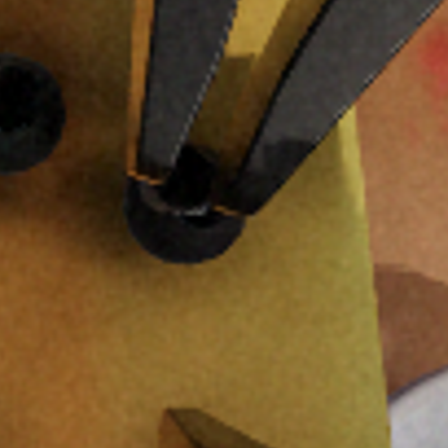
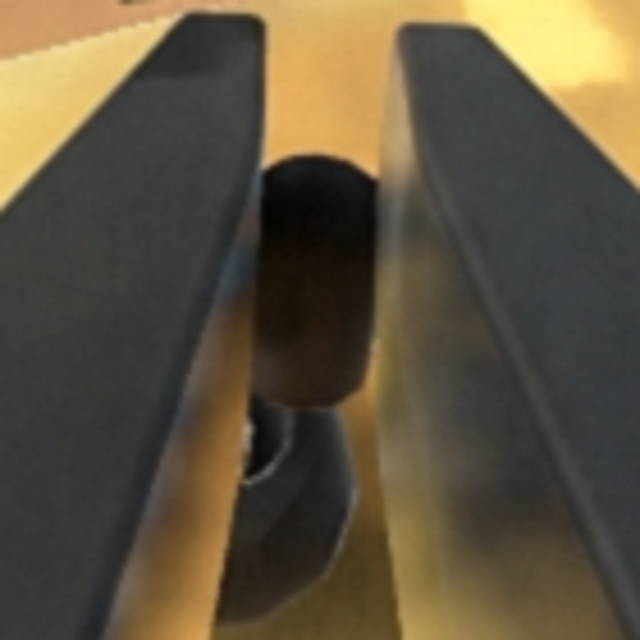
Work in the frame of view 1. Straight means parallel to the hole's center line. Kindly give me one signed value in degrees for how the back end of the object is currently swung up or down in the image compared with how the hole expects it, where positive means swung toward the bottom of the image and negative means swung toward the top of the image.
+10°

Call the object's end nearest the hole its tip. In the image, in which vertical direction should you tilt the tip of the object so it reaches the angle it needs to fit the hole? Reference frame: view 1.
Down

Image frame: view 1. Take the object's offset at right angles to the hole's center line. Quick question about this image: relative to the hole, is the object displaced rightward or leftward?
It's displaced leftward.

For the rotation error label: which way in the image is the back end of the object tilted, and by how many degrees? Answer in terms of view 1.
Left, 4°

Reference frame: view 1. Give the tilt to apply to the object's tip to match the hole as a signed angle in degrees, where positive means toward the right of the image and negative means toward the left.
-4°

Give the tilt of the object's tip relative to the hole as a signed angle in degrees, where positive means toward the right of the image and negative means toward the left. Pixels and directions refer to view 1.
+4°
